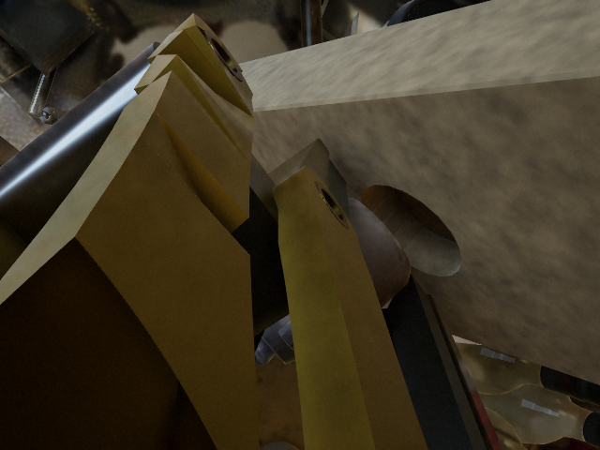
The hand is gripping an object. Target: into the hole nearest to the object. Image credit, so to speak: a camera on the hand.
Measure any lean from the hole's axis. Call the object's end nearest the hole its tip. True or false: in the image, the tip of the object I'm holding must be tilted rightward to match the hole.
False

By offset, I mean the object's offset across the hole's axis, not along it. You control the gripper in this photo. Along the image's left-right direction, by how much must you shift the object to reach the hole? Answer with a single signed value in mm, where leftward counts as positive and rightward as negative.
-6.4 mm

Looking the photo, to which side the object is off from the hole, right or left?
Left

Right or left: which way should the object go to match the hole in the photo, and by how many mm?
Right, 6.4 mm

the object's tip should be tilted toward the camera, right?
no

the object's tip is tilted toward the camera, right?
yes

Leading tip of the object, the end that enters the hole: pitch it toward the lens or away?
Away
